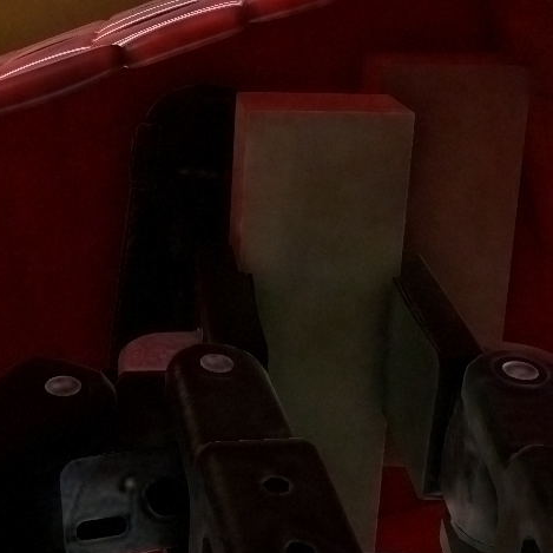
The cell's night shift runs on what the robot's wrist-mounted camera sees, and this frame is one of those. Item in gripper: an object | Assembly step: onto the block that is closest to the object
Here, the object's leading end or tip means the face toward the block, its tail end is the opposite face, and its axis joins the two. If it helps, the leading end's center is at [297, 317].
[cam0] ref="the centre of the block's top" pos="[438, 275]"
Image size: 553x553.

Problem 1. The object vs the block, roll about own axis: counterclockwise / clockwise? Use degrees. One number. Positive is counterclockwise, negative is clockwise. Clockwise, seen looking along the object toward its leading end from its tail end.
0

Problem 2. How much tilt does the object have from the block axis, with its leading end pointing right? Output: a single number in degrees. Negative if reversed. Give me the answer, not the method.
1

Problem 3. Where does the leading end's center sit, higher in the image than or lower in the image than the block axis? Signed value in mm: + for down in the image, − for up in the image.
3.6
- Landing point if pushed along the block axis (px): [286, 294]
